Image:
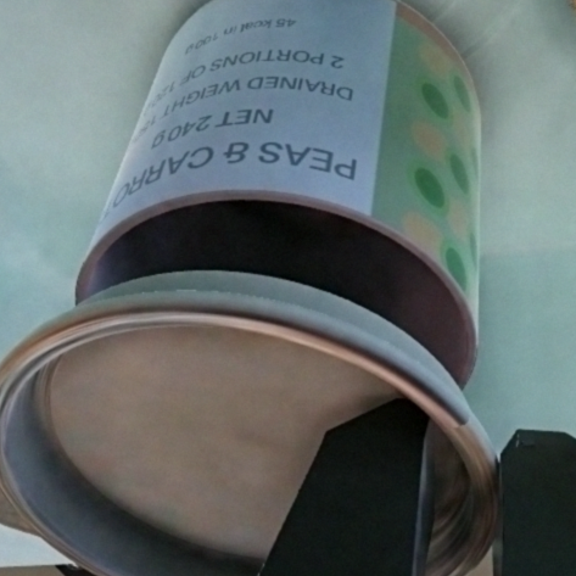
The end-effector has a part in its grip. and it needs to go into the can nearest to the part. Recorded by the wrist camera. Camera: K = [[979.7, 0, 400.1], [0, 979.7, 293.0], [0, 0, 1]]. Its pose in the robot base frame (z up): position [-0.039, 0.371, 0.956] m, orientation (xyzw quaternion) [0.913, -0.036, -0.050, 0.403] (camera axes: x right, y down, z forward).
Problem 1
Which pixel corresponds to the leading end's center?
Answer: [255, 436]
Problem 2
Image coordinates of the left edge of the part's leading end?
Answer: [31, 388]
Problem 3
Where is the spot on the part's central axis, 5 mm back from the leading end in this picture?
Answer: [247, 467]
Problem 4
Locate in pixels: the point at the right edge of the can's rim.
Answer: [461, 375]
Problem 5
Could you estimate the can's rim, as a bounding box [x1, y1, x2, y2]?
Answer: [85, 201, 465, 446]
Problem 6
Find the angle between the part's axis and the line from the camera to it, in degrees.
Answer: 53°
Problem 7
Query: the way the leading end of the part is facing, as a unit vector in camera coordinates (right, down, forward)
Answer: [0.09, -0.67, 0.73]
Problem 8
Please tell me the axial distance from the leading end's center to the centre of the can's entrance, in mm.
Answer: 25 mm
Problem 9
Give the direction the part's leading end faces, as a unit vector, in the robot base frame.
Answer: [0.02, -0.09, -1.00]
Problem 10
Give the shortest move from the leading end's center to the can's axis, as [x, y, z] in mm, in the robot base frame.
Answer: [-3.2, -11.1, 0.0]
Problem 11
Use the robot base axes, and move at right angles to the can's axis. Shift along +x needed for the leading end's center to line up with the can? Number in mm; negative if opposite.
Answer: -3
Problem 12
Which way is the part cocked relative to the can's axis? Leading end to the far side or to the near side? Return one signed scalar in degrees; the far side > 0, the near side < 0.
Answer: 5
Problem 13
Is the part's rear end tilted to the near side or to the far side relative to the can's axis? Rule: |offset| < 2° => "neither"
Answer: Near side
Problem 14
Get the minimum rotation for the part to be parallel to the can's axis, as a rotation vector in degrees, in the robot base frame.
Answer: [5, 1, 0]
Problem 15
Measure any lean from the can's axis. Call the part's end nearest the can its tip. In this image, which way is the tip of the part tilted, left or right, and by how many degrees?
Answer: Right, 3 degrees
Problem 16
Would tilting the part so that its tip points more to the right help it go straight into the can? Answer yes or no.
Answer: no
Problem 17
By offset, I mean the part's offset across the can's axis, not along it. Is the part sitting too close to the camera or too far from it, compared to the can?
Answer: Too close
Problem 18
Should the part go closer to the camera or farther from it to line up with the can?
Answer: Farther
